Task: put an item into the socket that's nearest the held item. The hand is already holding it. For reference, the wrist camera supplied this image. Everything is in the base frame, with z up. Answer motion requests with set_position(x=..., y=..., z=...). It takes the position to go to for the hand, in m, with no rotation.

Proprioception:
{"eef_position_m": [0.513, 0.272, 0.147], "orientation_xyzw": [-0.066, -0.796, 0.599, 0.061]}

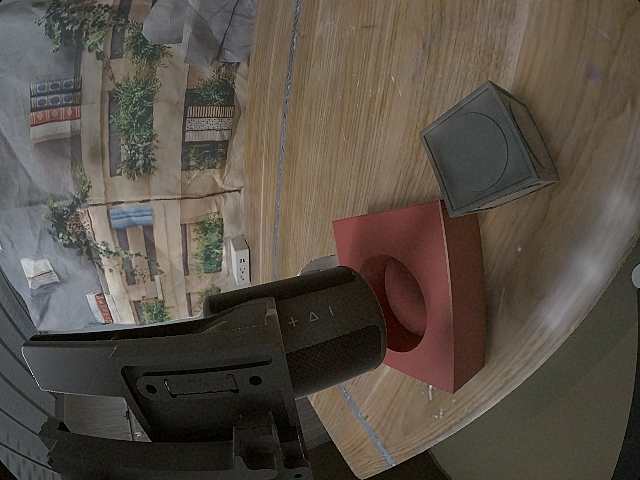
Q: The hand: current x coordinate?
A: 0.513 m
